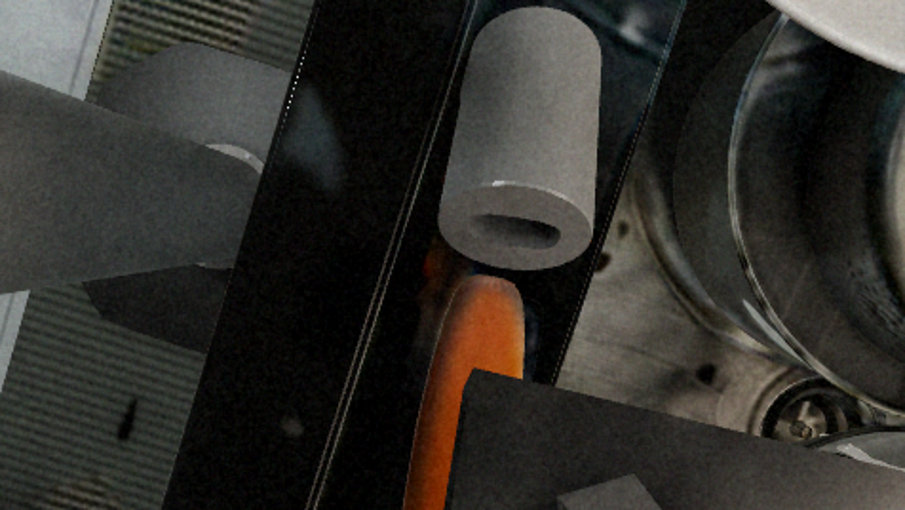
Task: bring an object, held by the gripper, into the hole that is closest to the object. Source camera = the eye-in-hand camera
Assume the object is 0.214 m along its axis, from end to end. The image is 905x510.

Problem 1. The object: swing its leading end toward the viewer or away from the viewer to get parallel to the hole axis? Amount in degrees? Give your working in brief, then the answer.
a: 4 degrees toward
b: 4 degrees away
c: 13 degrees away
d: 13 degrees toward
If it were straight, the object would be seen about 62° from end-on
It's seen about 75° from end-on
Its back end leans 75 - 62 = 13° away from the viewer, so its leading end points toward the viewer
Answer: c
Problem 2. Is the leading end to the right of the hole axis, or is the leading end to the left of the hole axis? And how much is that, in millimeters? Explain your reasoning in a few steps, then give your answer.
Leading end at (491, 279), hole at (513, 232)
Gap along the axis ≈ 10.9 mm
Pushed straight in, it lands at (497, 230)
Its miss has a component of 15.2 px to the left
Scale that way ≈ 5.2 px/mm
Offset = 15.2 / 5.2 = 2.9 mm
Answer: 2.9 mm left
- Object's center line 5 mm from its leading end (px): (487, 305)
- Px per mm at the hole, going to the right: 5.2
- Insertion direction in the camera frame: [0.17, -0.86, 0.48]
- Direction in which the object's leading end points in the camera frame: [0.17, -0.95, 0.26]
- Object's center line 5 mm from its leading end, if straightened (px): (487, 303)
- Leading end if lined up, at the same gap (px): (506, 281)
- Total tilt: 14 degrees
